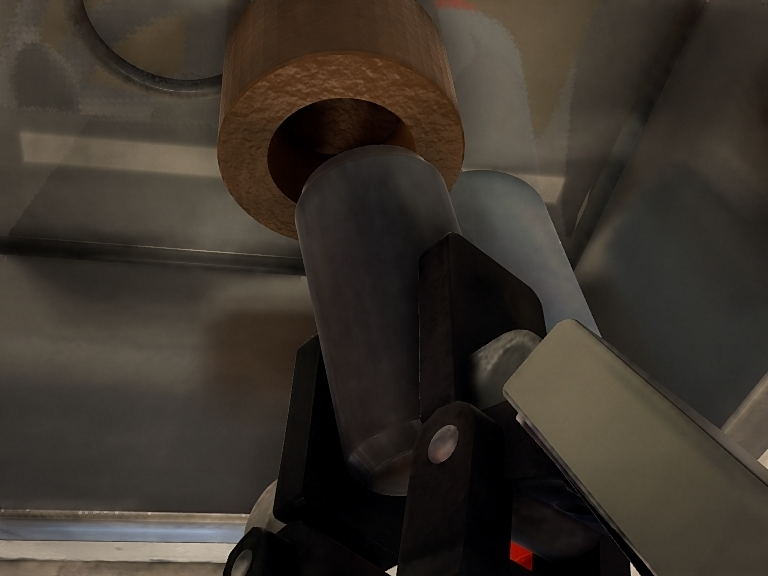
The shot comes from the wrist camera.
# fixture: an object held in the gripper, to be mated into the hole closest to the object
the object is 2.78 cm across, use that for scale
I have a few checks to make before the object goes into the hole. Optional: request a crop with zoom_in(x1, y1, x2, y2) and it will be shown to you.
zoom_in(70, 0, 510, 440)
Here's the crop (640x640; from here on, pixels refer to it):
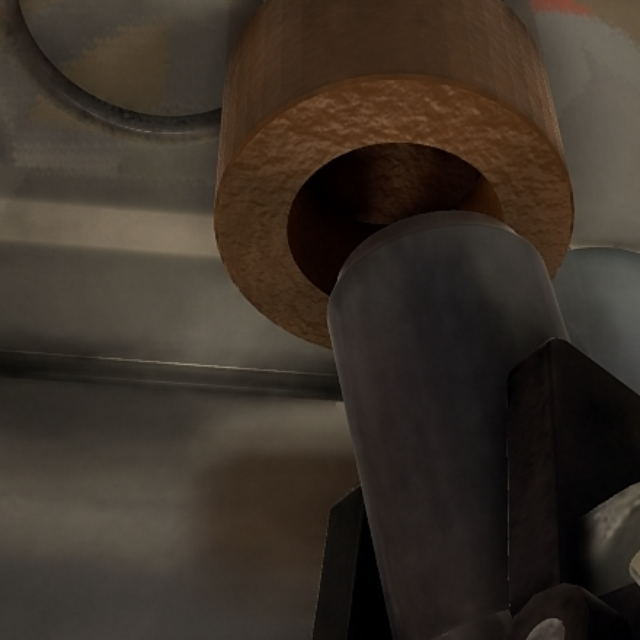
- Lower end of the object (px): [431, 274]
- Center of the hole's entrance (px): [396, 232]
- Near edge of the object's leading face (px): [429, 208]
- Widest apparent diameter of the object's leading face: 198 px
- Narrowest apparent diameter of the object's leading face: 120 px
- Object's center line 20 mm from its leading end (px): [466, 406]
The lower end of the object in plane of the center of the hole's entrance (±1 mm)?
No
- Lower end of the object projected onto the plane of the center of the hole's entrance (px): [426, 220]
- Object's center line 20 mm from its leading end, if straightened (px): [442, 389]
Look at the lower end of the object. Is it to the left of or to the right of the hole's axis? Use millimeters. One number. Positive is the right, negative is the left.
4.0
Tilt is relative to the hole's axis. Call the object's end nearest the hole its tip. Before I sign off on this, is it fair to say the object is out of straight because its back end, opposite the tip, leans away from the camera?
Yes
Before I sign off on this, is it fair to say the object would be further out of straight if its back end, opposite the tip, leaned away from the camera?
Yes
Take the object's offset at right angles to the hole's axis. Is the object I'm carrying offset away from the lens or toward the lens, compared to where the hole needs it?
It's offset toward the lens.
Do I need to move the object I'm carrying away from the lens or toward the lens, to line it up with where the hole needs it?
I need to move it away from the lens.
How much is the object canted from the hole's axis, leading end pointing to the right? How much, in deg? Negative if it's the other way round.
-8
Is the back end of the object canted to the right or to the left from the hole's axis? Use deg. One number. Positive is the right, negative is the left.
8
